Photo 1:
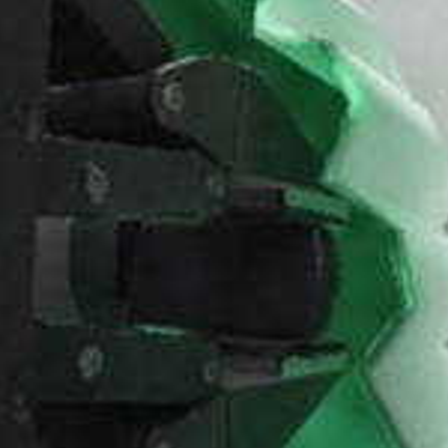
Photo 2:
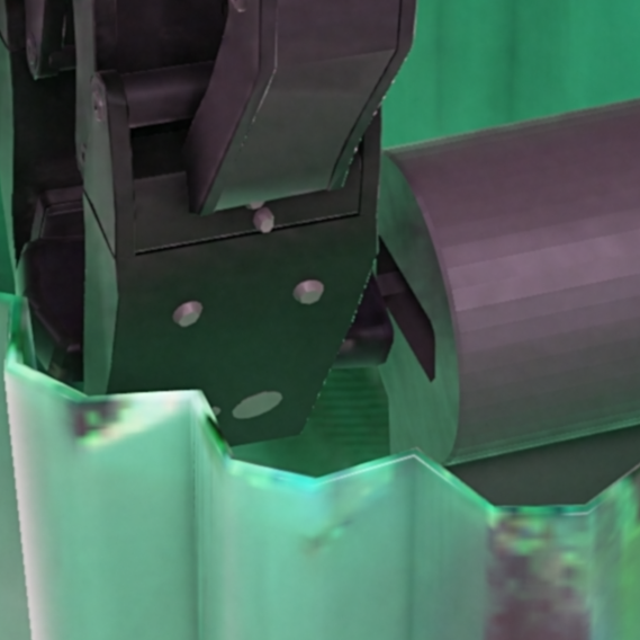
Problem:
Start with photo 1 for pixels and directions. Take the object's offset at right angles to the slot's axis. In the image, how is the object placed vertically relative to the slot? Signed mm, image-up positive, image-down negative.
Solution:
-4.5 mm
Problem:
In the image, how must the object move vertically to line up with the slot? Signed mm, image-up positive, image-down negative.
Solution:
+4.5 mm
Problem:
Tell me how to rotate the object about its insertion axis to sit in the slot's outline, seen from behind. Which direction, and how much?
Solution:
Counterclockwise, 13 degrees
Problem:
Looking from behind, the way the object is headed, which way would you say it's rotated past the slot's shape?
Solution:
Clockwise.
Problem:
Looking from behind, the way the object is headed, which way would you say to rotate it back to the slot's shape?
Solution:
Counterclockwise.
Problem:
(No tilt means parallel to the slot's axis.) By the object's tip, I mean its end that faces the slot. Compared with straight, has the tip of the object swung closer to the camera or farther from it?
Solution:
farther
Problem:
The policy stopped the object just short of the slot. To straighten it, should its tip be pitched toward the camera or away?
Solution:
Its tip should be pitched toward the camera.
